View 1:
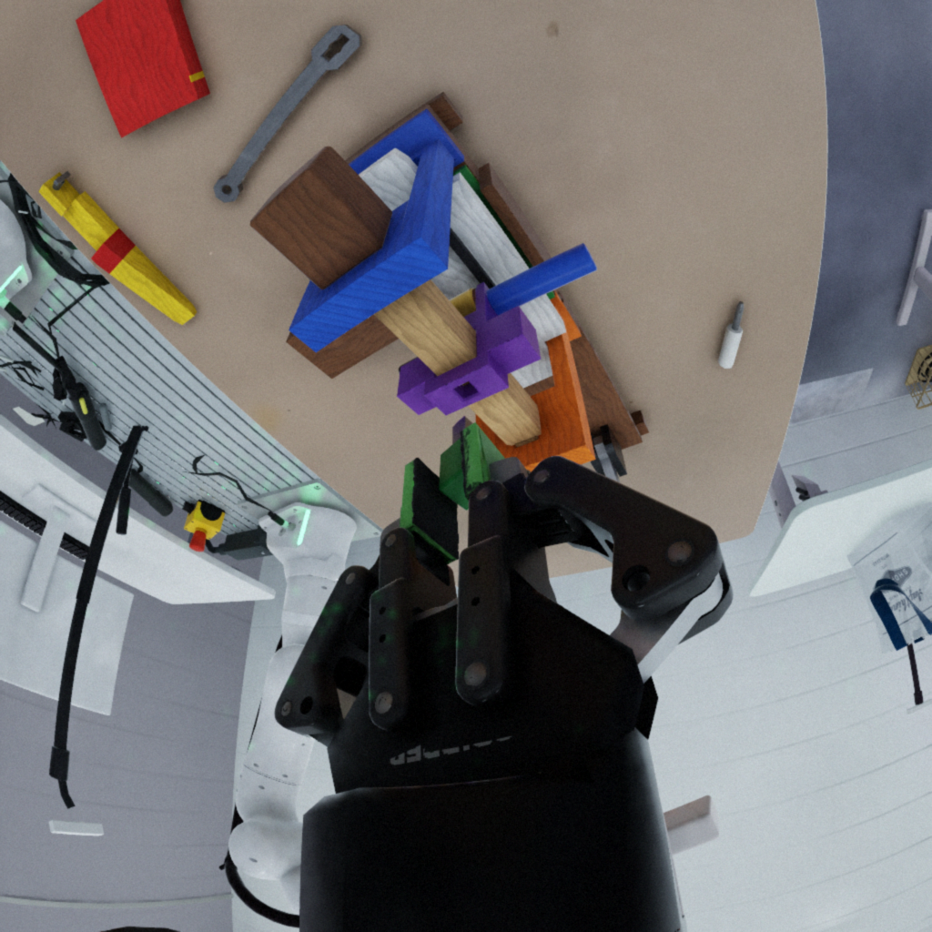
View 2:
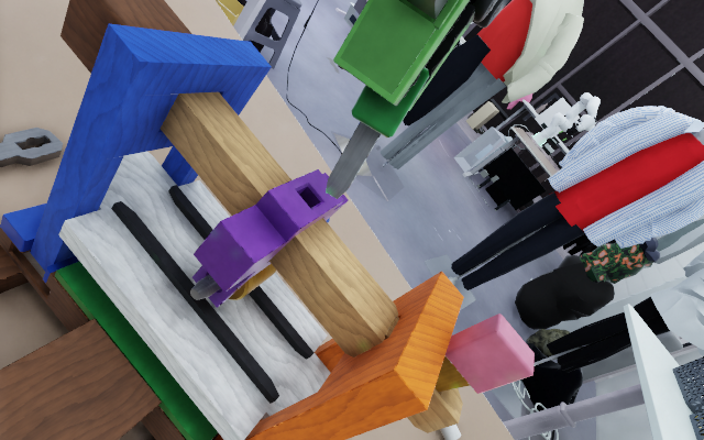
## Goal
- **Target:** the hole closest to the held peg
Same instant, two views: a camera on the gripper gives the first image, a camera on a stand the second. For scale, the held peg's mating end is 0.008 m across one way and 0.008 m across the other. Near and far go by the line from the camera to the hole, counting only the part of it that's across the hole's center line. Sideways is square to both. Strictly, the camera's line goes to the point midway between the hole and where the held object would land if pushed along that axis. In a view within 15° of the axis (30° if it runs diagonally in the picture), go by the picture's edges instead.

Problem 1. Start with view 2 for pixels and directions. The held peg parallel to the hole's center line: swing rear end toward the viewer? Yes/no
Yes
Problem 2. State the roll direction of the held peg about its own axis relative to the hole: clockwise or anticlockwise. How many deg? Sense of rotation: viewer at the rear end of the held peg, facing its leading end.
Anticlockwise, 11°
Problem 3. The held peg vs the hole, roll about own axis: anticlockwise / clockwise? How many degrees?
Anticlockwise, 11°
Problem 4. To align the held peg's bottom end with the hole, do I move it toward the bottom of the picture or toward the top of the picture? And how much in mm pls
Up, 6 mm
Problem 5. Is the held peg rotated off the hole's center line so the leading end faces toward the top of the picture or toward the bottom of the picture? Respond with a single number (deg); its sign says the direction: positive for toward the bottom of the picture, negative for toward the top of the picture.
+15
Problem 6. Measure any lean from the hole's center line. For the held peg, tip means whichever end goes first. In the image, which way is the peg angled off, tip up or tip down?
Tip down
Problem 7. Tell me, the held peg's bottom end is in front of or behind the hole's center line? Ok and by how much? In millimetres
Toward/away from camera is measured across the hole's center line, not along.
In front, 6 mm
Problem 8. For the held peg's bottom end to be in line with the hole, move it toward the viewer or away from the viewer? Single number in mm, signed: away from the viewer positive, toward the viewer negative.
+6
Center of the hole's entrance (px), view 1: (465, 391)
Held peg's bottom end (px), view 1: (464, 422)
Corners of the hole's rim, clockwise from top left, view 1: (451, 389), (468, 381), (479, 393), (463, 401)
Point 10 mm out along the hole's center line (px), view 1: (466, 407)
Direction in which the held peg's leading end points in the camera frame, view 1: [-0.02, -0.56, 0.83]
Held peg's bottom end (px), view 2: (332, 194)
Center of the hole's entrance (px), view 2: (310, 195)
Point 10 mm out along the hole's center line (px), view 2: (325, 180)
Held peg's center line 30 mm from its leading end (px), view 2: (374, 121)
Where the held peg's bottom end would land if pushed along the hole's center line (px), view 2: (313, 212)
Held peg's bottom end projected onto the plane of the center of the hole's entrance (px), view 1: (464, 403)
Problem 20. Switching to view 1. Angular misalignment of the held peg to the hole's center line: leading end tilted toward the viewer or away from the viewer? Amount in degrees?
Away, 22°
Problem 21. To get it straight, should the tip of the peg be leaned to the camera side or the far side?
Lean it 22° to the camera side.
